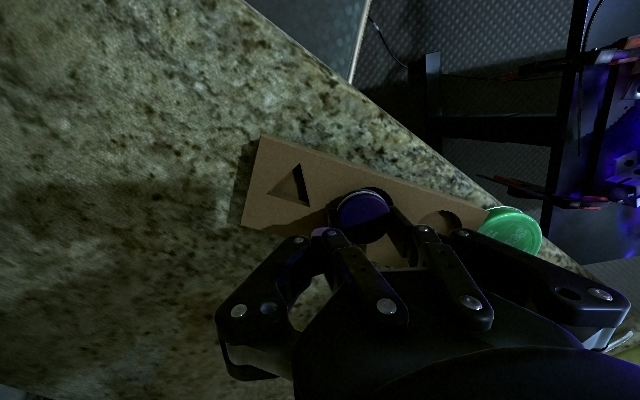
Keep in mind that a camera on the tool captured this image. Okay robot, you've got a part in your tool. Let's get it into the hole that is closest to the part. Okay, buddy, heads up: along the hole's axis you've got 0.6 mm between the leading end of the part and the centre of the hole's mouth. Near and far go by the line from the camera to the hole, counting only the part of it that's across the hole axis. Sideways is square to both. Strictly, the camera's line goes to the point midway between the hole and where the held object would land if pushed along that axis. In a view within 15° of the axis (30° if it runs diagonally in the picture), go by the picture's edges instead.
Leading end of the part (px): x=360, y=213
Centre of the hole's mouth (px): x=367, y=212
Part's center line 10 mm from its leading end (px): x=363, y=218
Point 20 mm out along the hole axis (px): x=374, y=223
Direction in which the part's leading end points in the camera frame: [-0.02, -0.34, 0.94]
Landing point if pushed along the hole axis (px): x=360, y=213

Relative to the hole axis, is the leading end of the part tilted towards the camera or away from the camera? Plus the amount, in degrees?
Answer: Towards, 0.1°

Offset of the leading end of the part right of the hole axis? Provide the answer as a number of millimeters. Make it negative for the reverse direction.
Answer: -6

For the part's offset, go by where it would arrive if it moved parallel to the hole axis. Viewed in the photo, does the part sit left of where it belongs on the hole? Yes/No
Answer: Yes
